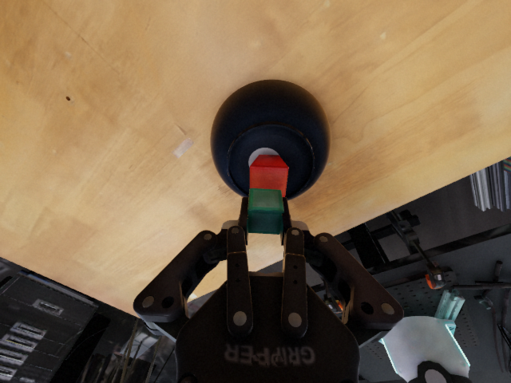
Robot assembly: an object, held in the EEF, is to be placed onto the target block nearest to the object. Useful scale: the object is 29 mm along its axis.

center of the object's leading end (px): (264, 200)
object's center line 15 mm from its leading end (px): (264, 211)
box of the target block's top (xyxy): [249, 166, 288, 197]
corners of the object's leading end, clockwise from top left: (249, 187), (281, 189), (277, 212), (248, 210)
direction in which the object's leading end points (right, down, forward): [0.02, -0.59, 0.81]
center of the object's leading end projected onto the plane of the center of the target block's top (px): (264, 180)
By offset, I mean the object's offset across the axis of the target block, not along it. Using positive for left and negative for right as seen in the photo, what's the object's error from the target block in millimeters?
+3.8 mm
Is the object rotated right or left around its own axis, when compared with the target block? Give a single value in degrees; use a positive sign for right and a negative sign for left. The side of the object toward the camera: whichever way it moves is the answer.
+2
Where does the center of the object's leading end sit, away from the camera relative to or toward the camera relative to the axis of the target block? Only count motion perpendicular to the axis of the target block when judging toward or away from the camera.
toward
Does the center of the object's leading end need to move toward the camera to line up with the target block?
no
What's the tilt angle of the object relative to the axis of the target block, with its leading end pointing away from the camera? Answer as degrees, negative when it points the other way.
-1
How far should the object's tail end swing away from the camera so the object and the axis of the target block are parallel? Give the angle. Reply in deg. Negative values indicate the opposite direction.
-1
